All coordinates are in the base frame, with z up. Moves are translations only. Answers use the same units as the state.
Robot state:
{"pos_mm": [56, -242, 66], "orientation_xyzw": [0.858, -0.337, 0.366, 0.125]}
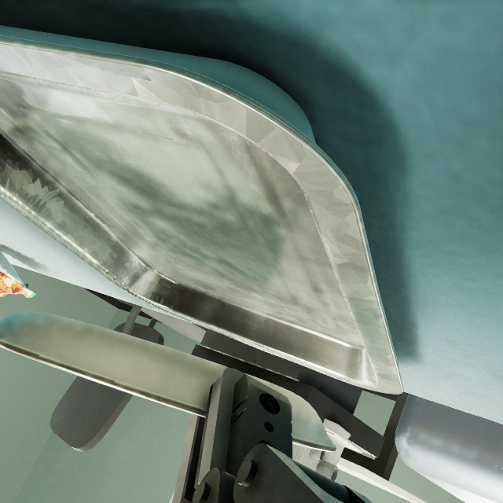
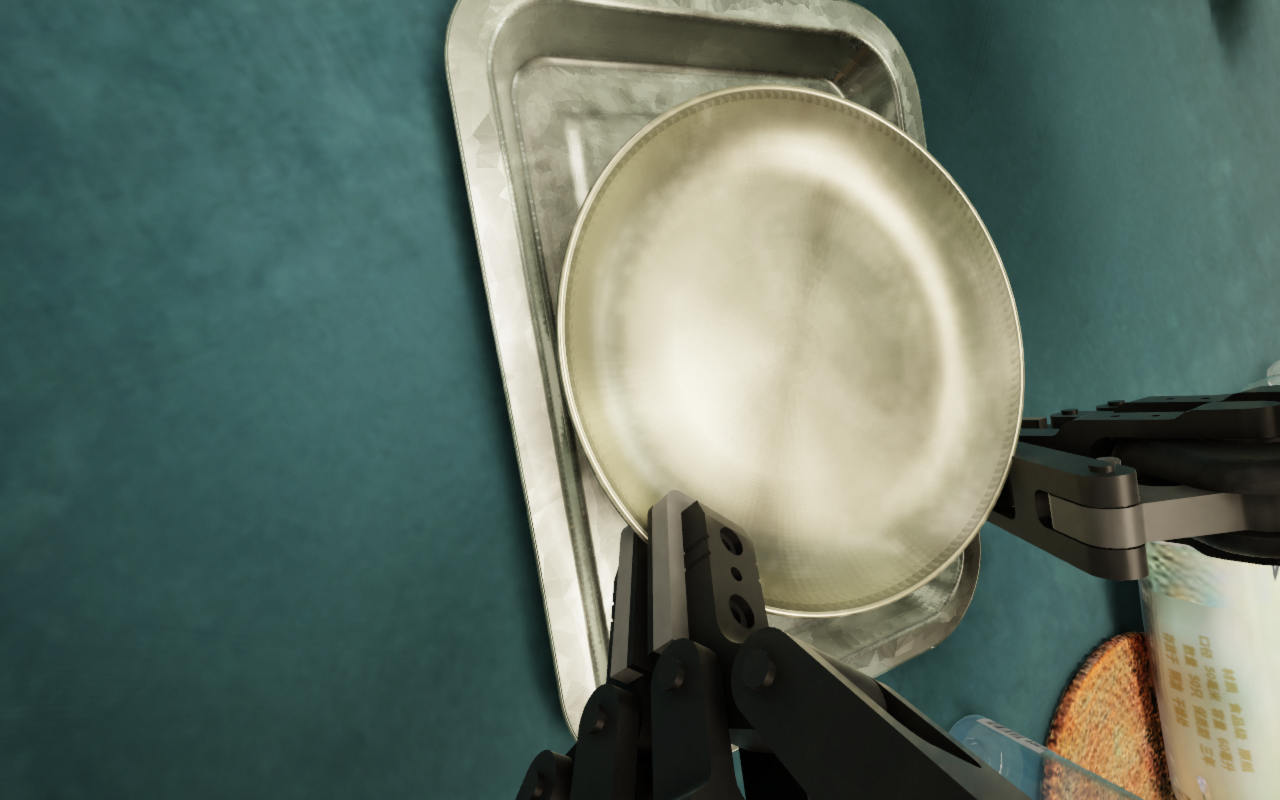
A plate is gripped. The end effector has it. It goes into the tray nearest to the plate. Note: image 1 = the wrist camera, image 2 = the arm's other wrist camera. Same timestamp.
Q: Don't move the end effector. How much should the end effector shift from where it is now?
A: [0, 0, 0]
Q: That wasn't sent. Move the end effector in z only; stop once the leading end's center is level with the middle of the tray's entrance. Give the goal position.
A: [56, -242, 32]
